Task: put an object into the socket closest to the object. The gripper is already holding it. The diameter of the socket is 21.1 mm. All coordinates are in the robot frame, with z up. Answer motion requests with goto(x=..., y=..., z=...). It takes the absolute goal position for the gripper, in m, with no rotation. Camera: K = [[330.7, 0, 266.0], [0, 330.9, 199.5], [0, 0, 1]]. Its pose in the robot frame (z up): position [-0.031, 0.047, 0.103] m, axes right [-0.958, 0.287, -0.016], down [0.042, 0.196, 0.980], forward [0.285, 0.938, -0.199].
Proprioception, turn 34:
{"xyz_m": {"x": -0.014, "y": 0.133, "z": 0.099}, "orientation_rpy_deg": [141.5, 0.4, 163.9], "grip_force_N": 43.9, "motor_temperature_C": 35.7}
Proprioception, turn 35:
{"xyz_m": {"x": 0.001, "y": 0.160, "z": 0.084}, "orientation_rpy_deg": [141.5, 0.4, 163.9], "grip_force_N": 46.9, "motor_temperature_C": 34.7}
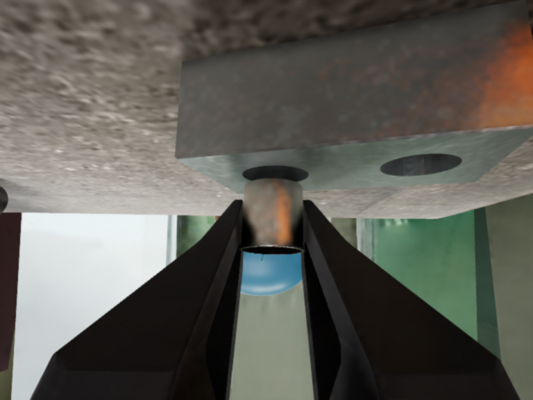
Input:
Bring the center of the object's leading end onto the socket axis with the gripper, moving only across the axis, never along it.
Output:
goto(x=0.000, y=0.157, z=0.084)
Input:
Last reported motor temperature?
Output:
34.7 C
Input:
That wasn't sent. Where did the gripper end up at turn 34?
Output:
{"x": -0.014, "y": 0.133, "z": 0.099}
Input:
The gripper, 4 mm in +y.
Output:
goto(x=0.001, y=0.164, z=0.084)
